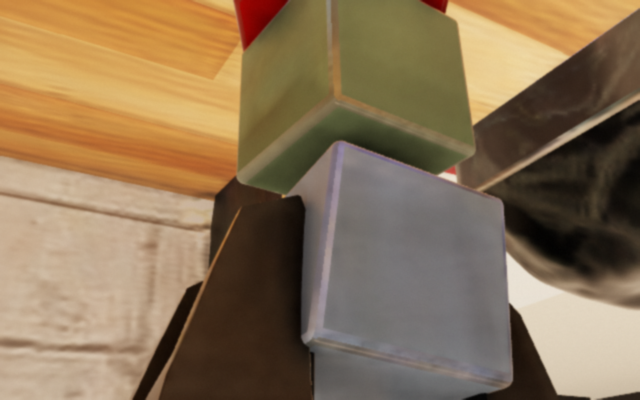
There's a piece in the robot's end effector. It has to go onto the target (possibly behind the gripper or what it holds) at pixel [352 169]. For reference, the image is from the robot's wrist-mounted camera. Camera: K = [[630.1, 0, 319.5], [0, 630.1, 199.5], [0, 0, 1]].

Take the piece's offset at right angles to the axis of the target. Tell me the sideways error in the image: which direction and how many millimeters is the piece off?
Right, 3 mm

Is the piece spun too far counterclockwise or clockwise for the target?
Counterclockwise

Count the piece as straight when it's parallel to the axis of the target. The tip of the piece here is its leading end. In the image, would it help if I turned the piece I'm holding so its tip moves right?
No

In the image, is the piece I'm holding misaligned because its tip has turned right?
Yes

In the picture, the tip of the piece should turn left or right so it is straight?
left

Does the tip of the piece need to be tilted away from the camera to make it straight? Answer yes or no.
no

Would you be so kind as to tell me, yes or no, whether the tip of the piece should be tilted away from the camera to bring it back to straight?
No
